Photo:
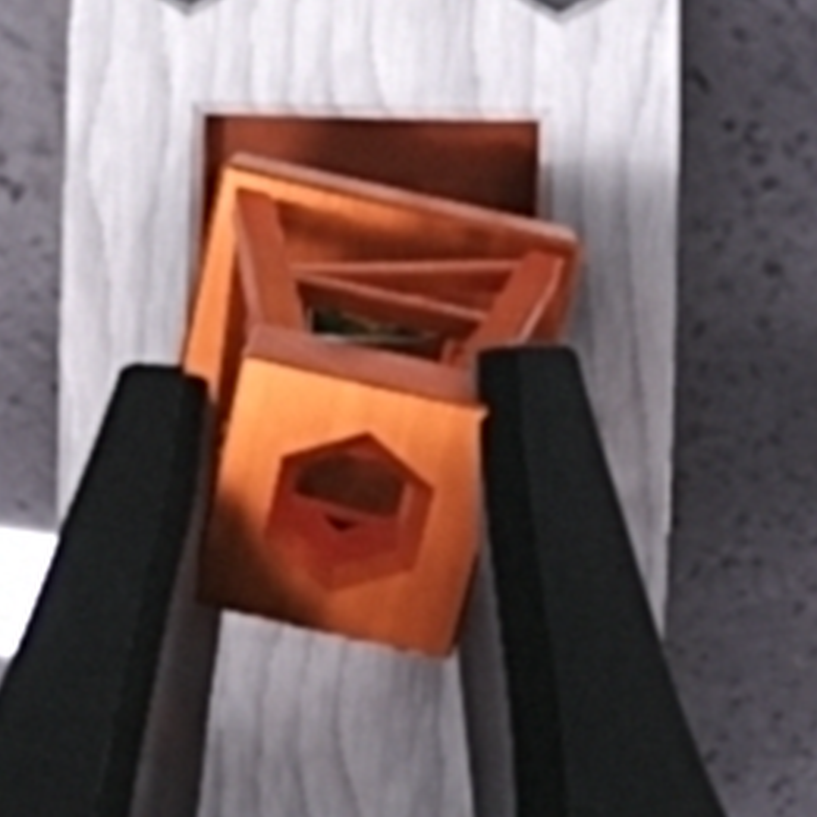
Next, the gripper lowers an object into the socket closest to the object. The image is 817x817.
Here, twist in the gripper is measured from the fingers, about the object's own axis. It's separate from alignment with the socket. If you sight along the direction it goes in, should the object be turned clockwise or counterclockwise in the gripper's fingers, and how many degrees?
Counterclockwise, 12 degrees
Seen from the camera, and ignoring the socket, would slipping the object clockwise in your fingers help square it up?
No
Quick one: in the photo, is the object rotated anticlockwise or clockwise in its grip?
It's rotated clockwise in its grip.
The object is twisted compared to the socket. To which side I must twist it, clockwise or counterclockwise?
Counterclockwise
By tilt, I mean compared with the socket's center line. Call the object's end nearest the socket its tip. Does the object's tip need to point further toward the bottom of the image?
Yes
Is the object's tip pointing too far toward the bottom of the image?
No
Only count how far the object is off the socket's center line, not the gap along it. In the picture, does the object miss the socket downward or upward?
It misses downward in the picture.
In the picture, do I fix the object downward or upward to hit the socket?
Fix it upward in the picture.
